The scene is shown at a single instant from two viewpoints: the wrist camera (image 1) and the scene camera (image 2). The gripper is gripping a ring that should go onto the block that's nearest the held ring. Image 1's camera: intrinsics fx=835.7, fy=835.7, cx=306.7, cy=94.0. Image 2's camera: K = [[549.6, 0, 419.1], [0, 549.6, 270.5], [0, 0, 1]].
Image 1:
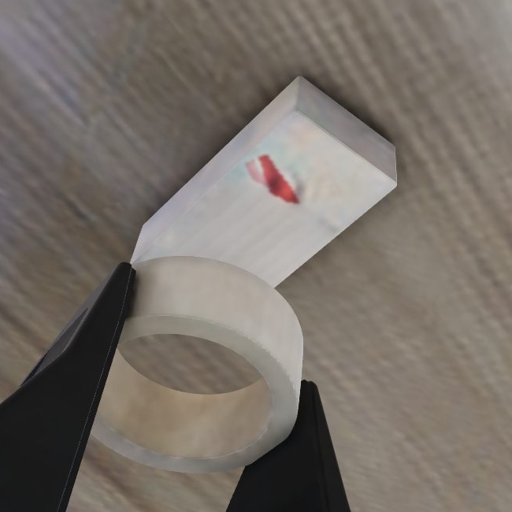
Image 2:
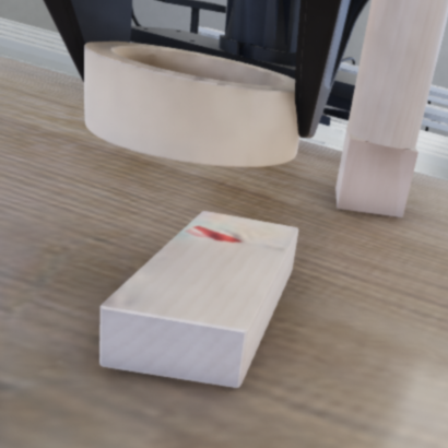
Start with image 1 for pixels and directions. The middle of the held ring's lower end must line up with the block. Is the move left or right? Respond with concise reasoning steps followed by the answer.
Leading end at (195, 336), block at (256, 228)
Gap along the axis ≈ 30.7 mm
Pushed straight on, it lands at (222, 233)
Its miss has a component of 32.5 px left
Scale that way ≈ 4.47 px/mm
Offset = 32.5 / 4.47 = 7.3 mm
Answer: Right
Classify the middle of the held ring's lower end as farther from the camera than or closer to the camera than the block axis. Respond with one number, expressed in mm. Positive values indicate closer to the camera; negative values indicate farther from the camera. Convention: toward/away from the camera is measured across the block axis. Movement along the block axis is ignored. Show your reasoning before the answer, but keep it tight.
Image 1: leading end at (195, 336), block at (256, 228)
Image 2: leading end at (198, 137), block at (220, 257)
Let g be the gap along the axis, d the offset away from image 1's camera, and s the offset to the right in image 1
s ≈ -7.3 mm
In image 1 it looks 22.4 mm out along the axis: 0.65 g + 0.76 d + 0.02 s = 22.4
In image 2 it looks 25.5 mm out along the axis: 0.9 g - 0.42 d + 0.1 s = 25.5
Solving: g = 30.7 mm, d = 3.4 mm
Answer: -3.4
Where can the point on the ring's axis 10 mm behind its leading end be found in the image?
(186, 377)
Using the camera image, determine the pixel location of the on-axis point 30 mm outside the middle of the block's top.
(236, 329)
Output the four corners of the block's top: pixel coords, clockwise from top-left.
(126, 266), (294, 105), (399, 187), (224, 331)
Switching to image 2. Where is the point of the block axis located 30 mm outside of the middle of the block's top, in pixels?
(229, 139)
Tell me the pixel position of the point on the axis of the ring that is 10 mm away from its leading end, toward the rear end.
(201, 90)
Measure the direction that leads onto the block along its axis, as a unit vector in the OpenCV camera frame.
[-0.21, 0.89, 0.40]
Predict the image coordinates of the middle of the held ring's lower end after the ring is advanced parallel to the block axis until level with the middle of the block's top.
(191, 264)
